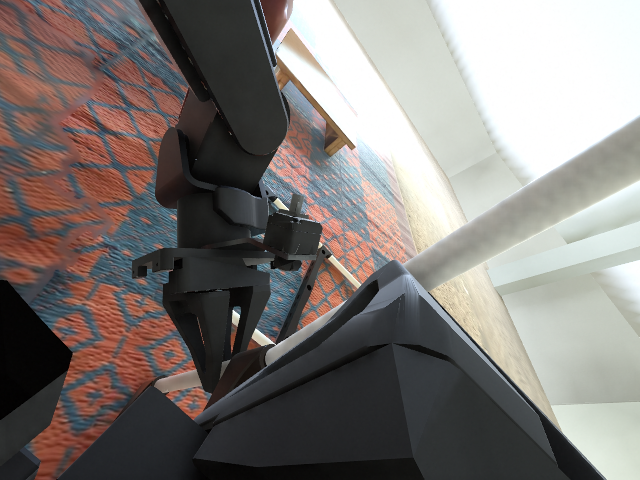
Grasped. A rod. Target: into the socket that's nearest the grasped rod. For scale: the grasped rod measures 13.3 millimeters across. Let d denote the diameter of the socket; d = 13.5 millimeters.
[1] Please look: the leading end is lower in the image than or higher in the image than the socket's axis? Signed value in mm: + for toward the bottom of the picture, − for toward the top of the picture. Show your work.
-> Leading end at (274, 359), socket at (272, 360)
Gap along the axis ≈ 2.8 mm
Pushed straight in, it lands at (272, 359)
Its miss has a component of 0.3 px toward the top of the picture
Scale that way ≈ 1.74 px/mm
Offset = 0.3 / 1.74 = 0.2 mm
=> -0.2
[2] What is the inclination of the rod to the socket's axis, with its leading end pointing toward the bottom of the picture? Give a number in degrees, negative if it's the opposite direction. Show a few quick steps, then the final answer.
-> Leading end at (274, 359)
50 mm back along its center line: (324, 330)
If it were straight, that would be at (336, 344)
The difference has a component of 16.0 px toward the top of the picture
At about 2.1 px/mm, that's 16.0 / 2.1 = 7.6 mm
Its back end leans asin(7.6 / 50) = 9° that way, so its leading end points toward the bottom of the picture
=> +9
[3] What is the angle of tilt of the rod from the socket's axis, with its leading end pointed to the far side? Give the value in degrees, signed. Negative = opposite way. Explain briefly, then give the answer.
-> If it were straight, the rod would be seen about 39° from end-on
It's seen about 33° from end-on
Its back end leans 39 - 33 = 6° to the near side, so its leading end points to the far side
=> +6
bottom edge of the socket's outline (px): (273, 372)
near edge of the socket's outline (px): (263, 362)
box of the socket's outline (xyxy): [263, 348, 280, 372]
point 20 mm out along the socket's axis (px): (293, 354)
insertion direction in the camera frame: [-0.73, 0.41, 0.55]
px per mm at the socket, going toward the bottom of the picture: 1.7
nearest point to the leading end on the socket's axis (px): (275, 359)
